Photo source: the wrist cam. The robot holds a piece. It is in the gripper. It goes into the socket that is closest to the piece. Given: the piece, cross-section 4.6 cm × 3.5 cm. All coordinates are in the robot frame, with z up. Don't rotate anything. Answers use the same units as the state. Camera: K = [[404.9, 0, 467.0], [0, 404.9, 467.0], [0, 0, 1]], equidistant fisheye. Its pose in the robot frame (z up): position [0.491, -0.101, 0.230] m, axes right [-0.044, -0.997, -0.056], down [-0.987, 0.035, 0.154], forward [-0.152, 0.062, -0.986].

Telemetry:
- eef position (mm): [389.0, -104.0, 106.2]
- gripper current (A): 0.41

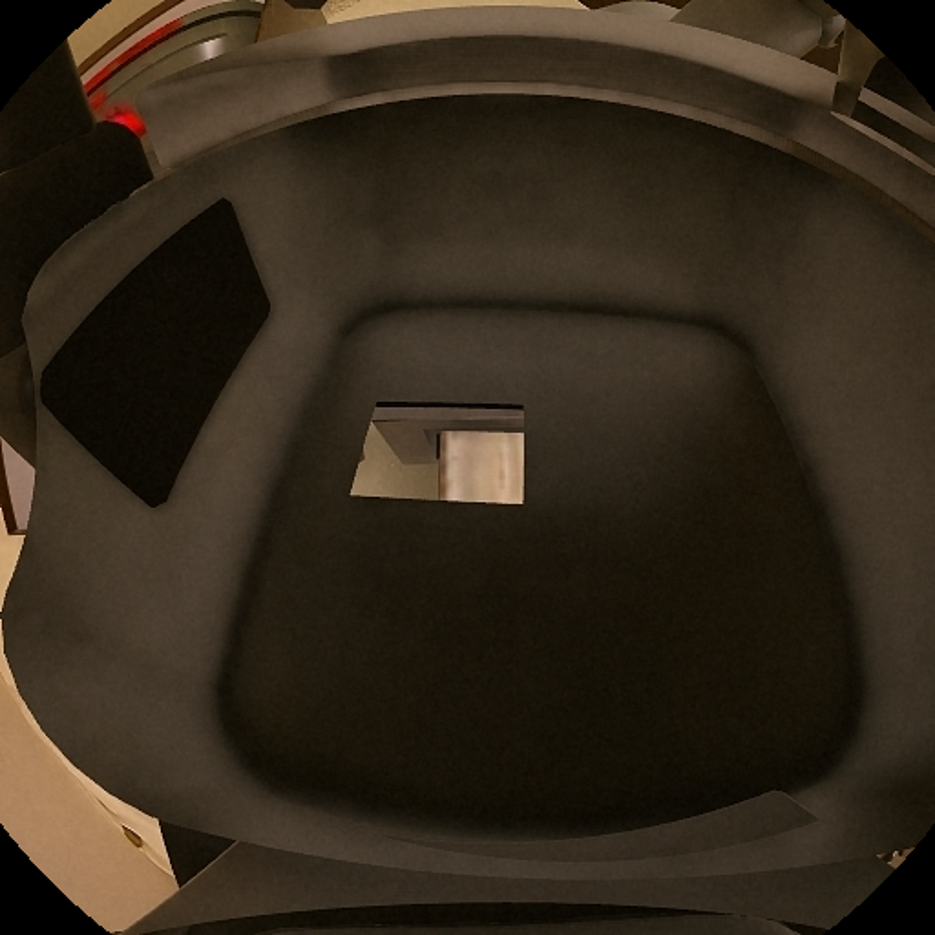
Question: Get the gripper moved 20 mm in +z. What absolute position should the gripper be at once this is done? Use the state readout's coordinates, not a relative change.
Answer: [389.0, -104.0, 126.2]
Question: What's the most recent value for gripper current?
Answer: 0.41 A
